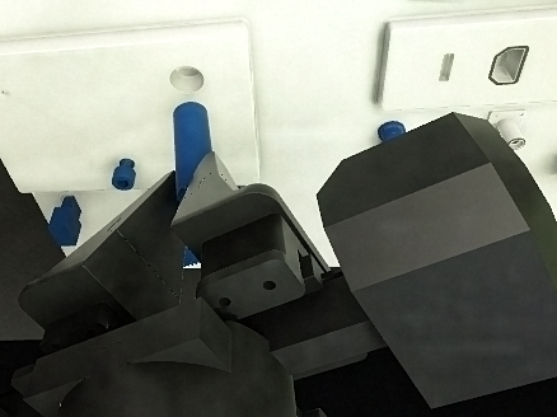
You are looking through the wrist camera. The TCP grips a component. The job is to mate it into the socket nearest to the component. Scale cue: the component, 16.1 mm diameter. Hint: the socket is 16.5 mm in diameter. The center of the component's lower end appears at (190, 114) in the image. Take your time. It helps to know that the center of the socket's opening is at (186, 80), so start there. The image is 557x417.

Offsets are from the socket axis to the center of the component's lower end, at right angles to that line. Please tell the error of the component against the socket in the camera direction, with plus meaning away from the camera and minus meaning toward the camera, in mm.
+3.1 mm

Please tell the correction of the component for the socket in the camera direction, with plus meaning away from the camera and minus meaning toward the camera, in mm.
-3.1 mm

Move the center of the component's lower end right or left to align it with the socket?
left

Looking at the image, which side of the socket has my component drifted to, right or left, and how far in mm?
Right, 3.6 mm

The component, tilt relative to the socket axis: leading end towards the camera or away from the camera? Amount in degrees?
1° away
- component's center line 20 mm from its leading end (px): (192, 144)
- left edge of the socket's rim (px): (169, 78)
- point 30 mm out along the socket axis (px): (181, 122)
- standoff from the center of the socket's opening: 20.8 mm
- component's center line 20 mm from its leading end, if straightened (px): (186, 145)
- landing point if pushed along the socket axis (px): (193, 85)
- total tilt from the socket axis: 8°
